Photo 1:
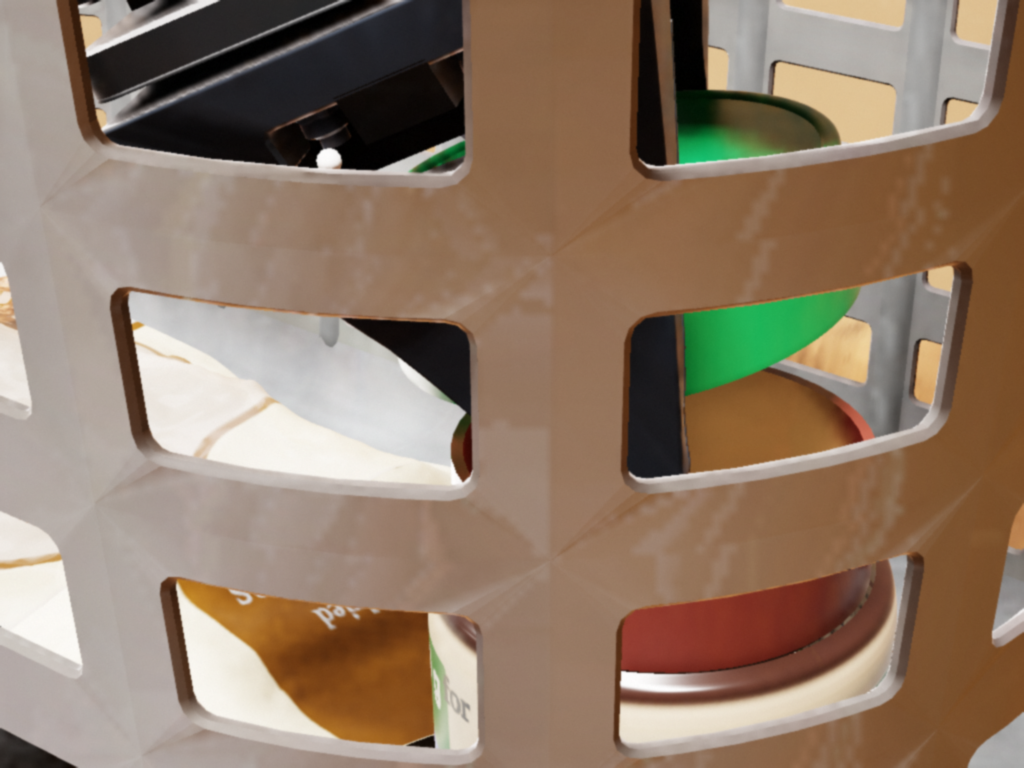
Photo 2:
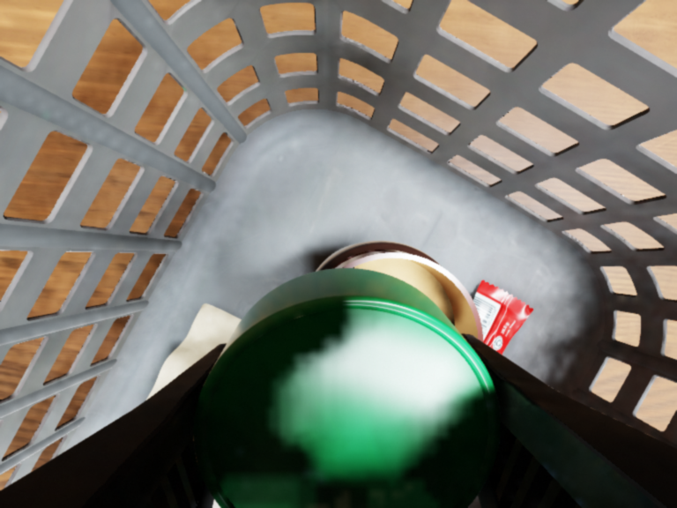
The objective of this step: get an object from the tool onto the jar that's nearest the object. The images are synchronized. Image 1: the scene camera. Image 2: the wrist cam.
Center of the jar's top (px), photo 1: [663, 443]
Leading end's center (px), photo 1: [627, 305]
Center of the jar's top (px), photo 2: [392, 344]
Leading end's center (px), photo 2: [344, 384]
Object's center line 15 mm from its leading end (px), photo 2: [347, 424]
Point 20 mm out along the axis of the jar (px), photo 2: [406, 369]
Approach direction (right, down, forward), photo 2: [-0.02, -0.03, 1.00]
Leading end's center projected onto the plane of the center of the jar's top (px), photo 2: [343, 365]
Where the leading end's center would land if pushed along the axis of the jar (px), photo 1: [626, 390]

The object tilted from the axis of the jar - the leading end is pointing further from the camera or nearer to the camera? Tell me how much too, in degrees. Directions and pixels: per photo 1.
0°

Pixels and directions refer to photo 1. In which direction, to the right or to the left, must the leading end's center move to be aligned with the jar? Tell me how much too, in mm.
Right, 5.2 mm

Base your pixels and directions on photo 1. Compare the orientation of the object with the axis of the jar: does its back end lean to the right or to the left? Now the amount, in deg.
Left, 10°

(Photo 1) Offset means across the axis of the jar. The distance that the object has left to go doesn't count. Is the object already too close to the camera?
No

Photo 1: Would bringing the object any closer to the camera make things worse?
No

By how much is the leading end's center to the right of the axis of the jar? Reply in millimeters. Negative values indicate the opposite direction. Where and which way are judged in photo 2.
-17.1

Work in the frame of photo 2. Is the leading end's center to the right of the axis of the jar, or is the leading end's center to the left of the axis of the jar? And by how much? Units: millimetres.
Left, 17.1 mm
